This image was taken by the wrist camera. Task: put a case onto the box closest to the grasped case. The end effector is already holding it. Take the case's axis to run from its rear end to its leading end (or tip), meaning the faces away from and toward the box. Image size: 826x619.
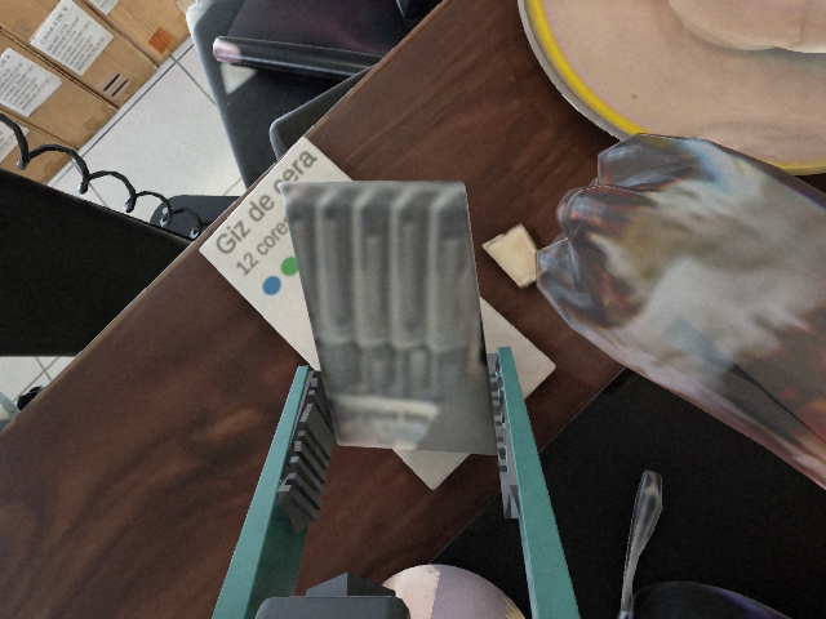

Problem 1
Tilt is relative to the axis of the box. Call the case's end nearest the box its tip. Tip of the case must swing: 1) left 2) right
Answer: 2
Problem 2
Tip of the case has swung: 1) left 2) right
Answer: 1
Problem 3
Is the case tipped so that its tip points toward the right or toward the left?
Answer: Its tip points toward the left.
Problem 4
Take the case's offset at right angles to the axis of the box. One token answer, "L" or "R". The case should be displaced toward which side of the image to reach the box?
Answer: L
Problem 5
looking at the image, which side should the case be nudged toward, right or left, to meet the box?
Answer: left
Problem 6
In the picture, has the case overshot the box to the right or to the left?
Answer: It has overshot to the right.
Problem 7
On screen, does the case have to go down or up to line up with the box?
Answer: Up
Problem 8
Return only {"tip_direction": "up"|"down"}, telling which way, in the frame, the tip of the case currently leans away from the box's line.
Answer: {"tip_direction": "up"}
